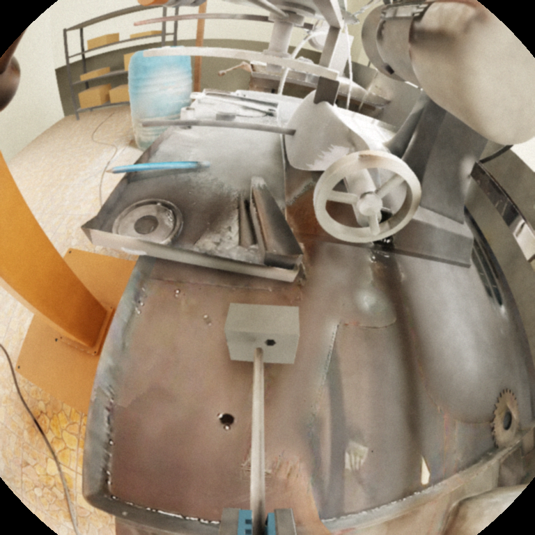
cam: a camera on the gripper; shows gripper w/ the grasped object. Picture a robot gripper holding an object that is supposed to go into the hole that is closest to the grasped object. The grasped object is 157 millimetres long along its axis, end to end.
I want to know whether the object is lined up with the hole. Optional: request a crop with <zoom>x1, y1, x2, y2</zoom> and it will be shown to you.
<zoom>220, 320, 320, 420</zoom>
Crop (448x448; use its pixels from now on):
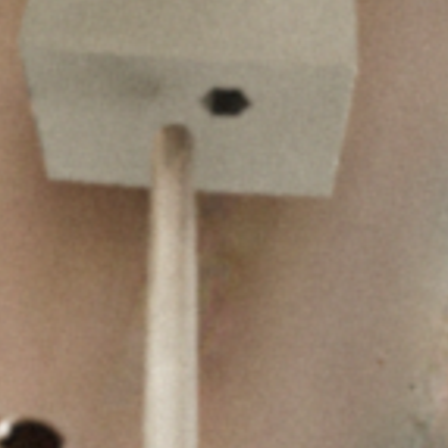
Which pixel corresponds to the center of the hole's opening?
[225, 102]
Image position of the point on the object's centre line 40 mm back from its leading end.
[170, 401]
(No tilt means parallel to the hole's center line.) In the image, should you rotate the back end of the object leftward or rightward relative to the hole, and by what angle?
Leftward, 4°
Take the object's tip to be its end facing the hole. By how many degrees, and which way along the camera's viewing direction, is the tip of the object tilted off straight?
11° away from the camera
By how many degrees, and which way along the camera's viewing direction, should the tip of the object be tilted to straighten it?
11° toward the camera
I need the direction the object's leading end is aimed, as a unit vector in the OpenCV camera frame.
[-0.02, -0.45, 0.89]
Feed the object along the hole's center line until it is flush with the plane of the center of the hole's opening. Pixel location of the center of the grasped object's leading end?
[179, 85]
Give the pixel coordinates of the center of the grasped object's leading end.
[173, 137]
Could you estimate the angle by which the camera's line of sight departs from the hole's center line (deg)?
56°
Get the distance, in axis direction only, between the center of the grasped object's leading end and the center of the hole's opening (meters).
0.0086 m
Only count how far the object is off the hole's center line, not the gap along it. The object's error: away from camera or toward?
Toward the camera.
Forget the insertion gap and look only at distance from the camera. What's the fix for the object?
Move it away from the camera.
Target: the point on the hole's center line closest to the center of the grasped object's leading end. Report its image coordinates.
[221, 154]
